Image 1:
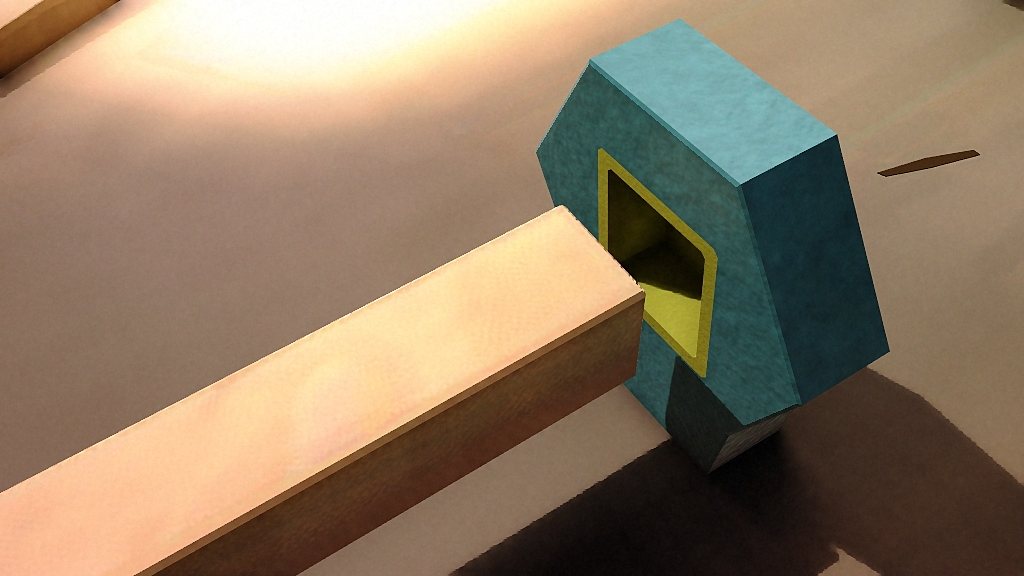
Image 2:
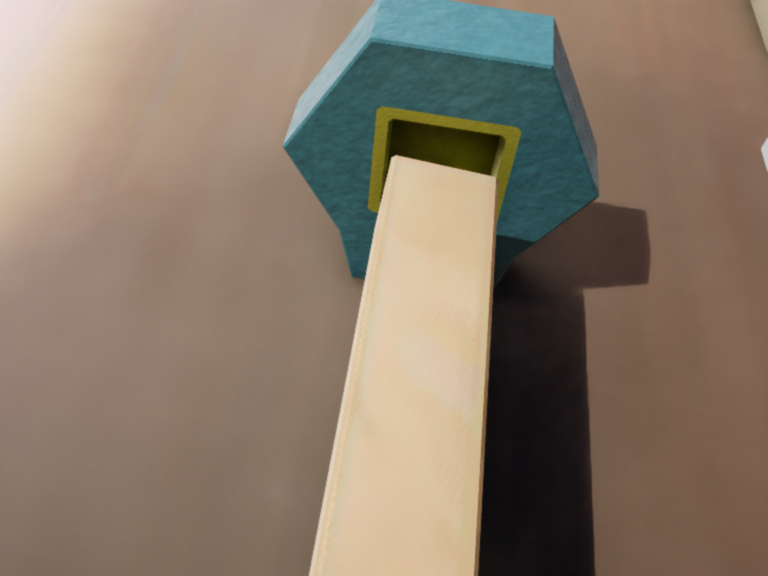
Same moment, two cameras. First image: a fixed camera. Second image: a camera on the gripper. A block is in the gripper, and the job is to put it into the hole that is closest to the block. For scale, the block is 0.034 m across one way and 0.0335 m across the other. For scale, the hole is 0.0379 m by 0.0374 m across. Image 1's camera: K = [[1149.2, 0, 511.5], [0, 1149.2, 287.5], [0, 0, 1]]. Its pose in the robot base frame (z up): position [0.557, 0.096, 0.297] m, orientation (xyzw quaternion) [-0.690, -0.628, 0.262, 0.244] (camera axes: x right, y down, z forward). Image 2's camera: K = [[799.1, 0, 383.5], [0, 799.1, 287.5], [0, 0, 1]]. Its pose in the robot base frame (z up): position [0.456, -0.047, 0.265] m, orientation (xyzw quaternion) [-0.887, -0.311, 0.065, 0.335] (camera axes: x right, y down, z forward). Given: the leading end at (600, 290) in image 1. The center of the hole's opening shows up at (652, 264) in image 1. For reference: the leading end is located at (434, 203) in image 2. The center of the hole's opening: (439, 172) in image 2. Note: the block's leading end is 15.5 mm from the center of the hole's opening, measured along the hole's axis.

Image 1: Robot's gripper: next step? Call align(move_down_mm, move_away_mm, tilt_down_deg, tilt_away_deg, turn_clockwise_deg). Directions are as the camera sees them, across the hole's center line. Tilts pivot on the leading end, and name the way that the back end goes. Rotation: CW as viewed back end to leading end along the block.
align(0.4, 0.1, -1, 0, -5)
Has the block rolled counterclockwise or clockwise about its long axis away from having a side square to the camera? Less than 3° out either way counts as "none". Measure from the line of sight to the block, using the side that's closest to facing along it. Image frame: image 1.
counterclockwise
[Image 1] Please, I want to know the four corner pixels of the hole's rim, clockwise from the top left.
(607, 166), (705, 255), (695, 360), (607, 272)
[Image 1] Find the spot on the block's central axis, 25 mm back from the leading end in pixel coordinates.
(515, 337)
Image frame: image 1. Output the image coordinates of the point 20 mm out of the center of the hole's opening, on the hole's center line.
(585, 299)
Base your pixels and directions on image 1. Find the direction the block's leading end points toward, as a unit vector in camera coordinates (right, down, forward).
[0.83, -0.44, 0.33]
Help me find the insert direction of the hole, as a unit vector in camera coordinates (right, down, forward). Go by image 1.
[0.84, -0.43, 0.33]
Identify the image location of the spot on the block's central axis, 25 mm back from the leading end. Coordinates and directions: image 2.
(427, 261)
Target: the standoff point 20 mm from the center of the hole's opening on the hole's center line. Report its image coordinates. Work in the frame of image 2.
(433, 214)
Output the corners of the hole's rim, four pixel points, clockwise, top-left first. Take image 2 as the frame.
(388, 118), (506, 136), (485, 221), (379, 204)
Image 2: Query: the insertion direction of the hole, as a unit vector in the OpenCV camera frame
[0.14, -0.75, 0.64]
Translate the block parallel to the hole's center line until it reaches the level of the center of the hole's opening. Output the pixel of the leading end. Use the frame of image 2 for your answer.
(439, 171)
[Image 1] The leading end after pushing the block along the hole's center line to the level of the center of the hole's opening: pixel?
(651, 263)
